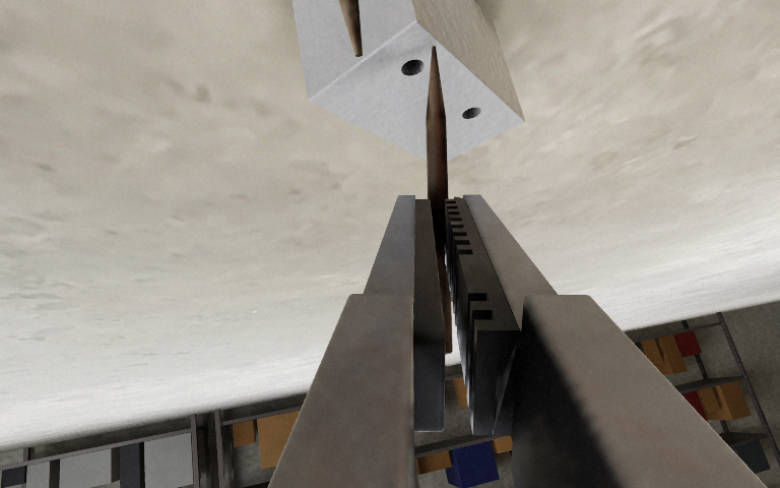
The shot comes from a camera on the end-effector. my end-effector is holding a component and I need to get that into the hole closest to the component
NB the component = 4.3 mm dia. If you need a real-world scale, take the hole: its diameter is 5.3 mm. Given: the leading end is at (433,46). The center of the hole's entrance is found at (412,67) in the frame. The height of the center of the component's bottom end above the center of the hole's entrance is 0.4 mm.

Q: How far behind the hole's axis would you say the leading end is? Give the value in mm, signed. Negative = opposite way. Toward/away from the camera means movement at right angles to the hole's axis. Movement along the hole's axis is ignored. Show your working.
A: Leading end at (433,46), hole at (412,67)
Gap along the axis ≈ 0.4 mm
Pushed straight in, it lands at (433,45)
Its miss has a component of 15.0 px toward the viewer
Scale that way ≈ 2.98 px/mm
Offset = 15.0 / 2.98 = 5.0 mm
Final answer: -5.0
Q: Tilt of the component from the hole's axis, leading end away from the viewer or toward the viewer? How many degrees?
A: 11 degrees toward
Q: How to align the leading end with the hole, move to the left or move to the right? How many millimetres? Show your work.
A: Leading end at (433,46), hole at (412,67)
Gap along the axis ≈ 0.4 mm
Pushed straight in, it lands at (433,45)
Its miss has a component of 25.8 px to the right
Scale that way ≈ 4.57 px/mm
Offset = 25.8 / 4.57 = 5.6 mm
Final answer: 5.6 mm left
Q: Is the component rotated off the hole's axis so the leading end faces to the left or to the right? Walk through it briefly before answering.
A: Leading end at (433,46)
50 mm back along its center line: (440,279)
If it were straight, that would be at (493,266)
The difference has a component of 56.1 px to the left
At about 5.17 px/mm, that's 56.1 / 5.17 = 10.9 mm
Its rear end leans asin(10.9 / 50) = 13° that way, so its leading end points to the right
Final answer: right
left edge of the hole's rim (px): (401,71)
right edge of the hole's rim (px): (424,64)
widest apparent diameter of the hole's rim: 24 px
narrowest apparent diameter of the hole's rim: 15 px
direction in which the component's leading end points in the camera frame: [-0.02, -1.00, 0.08]
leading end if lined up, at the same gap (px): (413,69)
